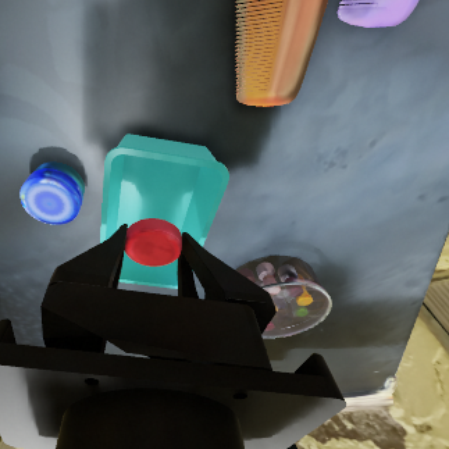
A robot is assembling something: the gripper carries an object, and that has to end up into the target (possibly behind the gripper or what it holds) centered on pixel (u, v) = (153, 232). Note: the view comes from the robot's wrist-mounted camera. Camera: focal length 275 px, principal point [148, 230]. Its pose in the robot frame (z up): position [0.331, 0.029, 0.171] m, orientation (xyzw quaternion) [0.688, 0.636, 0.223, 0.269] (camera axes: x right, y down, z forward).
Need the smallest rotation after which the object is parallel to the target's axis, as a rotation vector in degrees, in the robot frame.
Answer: [-2, -6, 0]
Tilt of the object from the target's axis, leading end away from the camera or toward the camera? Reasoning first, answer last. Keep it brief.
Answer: If it were straight, the object would be seen about 42° from end-on
It's seen about 48° from end-on
Its rear end leans 48 - 42 = 6° away from the camera, so its leading end points toward the camera
Answer: Toward
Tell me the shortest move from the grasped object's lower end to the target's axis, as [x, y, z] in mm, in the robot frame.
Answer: [0.7, 0.1, 0.0]
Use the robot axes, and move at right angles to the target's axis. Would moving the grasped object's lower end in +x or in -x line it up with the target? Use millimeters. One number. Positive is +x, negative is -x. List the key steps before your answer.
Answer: Move right ≈ 0.2 mm, along [0.10, 0.99, 0.00]
Move away from the camera ≈ 0.6 mm, along [0.99, -0.10, 0.00]
x: 0.2 × 0.1 + 0.6 × 0.99 = 0.6 mm
Answer: 0.6
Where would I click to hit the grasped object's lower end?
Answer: [153, 237]
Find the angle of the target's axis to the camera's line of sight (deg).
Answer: 41
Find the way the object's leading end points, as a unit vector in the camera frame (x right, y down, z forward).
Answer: [0.06, -0.73, 0.68]
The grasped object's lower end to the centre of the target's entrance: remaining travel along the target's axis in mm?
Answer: 5.5 mm
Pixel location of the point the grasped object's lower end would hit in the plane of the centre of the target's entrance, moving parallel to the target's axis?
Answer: [153, 232]
